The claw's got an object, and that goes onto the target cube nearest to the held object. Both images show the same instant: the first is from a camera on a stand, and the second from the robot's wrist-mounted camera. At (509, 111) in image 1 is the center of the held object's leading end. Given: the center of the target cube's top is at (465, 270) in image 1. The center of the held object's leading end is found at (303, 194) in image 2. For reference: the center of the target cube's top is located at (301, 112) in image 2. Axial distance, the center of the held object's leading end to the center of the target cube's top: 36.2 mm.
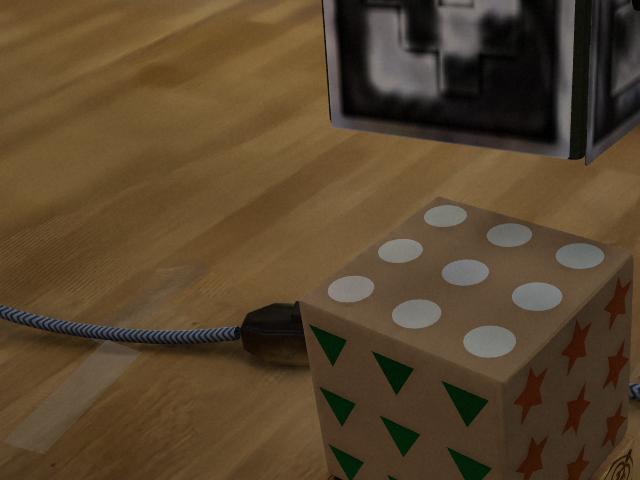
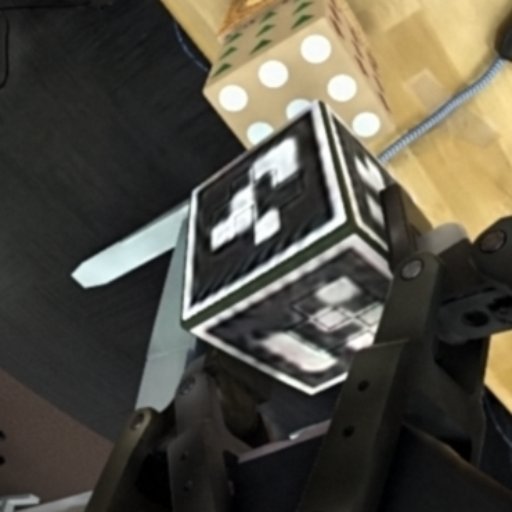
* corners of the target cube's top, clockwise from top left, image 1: (297, 294), (436, 192), (634, 246), (504, 375)
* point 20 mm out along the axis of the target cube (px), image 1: (460, 193)
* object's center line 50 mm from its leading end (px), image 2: (322, 314)
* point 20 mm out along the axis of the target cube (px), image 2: (301, 138)
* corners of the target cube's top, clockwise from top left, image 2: (202, 94), (325, 18), (397, 130), (281, 192)
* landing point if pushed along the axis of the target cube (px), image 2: (302, 140)
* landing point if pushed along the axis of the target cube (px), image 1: (514, 255)
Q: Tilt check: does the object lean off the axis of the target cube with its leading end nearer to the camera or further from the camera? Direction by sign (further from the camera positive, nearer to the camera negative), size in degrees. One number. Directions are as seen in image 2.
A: -5
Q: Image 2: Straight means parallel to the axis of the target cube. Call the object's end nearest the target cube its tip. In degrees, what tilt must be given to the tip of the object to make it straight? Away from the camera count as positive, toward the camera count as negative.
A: +5°
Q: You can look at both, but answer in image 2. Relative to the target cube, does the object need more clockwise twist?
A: Yes.
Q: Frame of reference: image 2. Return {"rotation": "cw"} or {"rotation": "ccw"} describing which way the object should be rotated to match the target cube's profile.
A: {"rotation": "cw"}
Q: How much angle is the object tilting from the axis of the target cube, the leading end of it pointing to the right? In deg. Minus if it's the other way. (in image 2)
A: -5
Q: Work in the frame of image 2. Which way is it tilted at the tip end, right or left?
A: left
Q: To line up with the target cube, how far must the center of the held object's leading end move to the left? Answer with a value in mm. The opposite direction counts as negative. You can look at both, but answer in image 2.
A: 1
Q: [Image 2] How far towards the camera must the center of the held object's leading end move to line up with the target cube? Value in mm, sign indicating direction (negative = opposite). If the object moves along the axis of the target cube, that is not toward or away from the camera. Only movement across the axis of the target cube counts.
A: 12
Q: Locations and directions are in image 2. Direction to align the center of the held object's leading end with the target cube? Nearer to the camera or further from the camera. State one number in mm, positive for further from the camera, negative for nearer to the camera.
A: -12
